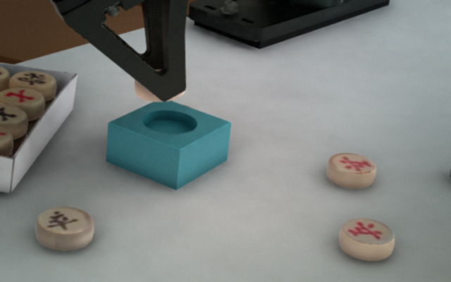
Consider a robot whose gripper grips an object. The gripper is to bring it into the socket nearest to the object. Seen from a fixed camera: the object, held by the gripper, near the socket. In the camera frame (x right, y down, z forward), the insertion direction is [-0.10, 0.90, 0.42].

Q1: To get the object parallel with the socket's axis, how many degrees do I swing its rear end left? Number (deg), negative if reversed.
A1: -6
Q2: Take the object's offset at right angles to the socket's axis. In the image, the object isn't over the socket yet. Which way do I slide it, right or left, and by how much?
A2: Right, 6.2 mm
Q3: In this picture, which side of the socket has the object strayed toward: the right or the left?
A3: It has strayed toward the left.
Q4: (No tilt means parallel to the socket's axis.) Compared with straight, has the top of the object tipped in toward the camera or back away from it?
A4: It has tipped 3 degrees back away from the camera.
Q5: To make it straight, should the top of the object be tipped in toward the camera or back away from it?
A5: It should be tipped 3 degrees in toward the camera.
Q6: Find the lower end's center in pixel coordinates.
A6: [160, 94]
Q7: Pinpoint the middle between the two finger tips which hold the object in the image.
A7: [165, 85]
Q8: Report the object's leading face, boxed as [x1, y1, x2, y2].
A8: [135, 85, 184, 102]
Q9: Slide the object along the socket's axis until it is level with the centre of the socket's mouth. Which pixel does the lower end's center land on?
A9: [157, 122]
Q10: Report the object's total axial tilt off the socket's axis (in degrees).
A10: 7
